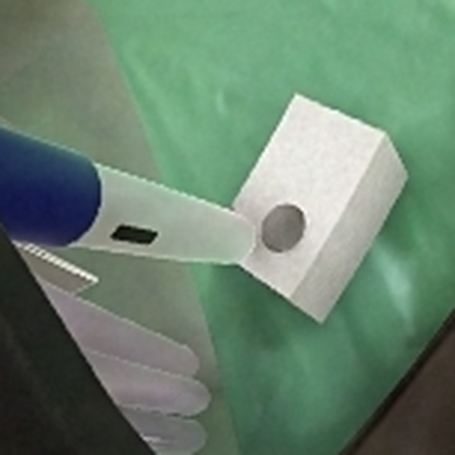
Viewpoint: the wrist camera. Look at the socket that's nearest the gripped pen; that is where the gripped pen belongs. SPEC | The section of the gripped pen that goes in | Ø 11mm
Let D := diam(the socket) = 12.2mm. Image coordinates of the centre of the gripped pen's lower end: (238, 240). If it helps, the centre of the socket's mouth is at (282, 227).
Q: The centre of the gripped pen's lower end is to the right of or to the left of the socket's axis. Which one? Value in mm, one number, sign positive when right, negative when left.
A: -7.4

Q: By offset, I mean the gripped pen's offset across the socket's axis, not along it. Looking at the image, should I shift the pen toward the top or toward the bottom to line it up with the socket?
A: Shift it toward the top of the image.

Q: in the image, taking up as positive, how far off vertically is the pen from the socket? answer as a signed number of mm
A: -4.9 mm
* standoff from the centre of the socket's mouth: 19.0 mm
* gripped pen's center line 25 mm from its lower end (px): (201, 231)
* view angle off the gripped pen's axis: 18.0 degrees
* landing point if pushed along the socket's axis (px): (266, 261)

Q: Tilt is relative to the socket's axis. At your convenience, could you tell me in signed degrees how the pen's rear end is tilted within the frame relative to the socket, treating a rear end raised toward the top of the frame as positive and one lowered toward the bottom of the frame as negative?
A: -13.9°
